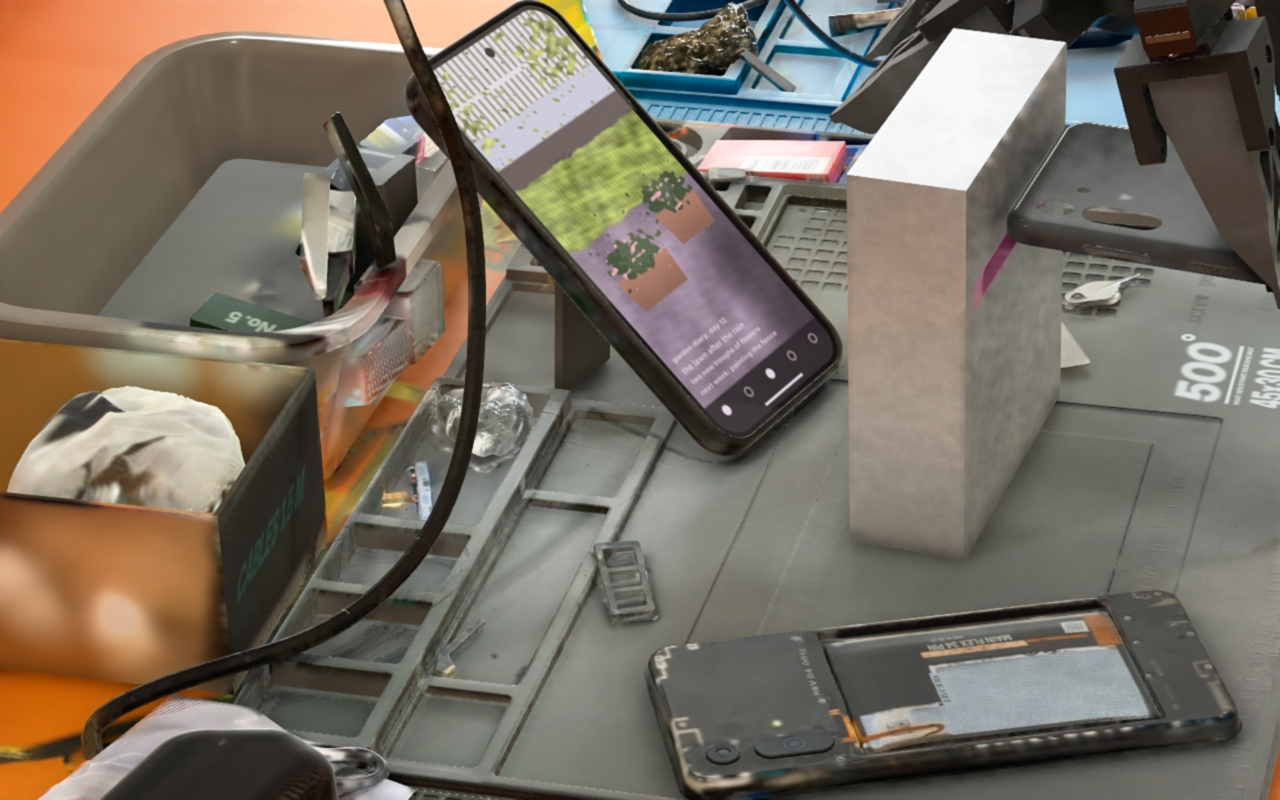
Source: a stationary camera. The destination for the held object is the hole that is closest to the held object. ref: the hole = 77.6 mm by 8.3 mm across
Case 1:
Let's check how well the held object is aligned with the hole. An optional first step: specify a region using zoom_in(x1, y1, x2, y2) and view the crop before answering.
zoom_in(870, 10, 1210, 350)
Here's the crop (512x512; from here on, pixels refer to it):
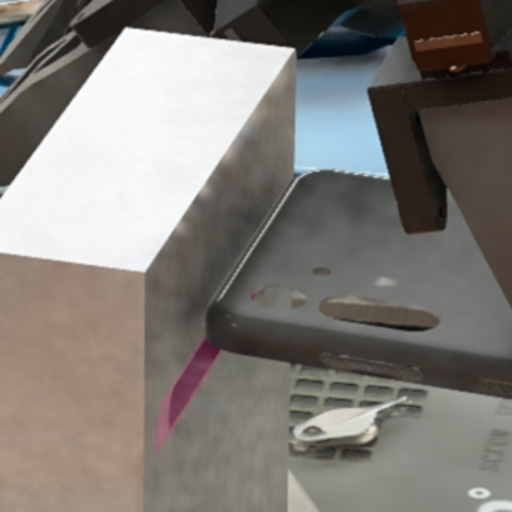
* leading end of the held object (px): (245, 251)
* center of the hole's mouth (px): (223, 327)
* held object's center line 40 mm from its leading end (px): (435, 282)
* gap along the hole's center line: 2.4 mm
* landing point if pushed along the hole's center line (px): (234, 249)
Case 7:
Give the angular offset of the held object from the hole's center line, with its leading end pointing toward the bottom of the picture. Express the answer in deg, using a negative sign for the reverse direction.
-1
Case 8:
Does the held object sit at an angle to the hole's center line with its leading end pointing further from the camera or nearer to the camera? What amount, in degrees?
nearer, 1 degree
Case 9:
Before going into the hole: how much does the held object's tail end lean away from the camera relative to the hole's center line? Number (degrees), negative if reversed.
1
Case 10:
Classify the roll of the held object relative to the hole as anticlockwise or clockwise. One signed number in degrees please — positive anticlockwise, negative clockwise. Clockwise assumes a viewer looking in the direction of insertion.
0
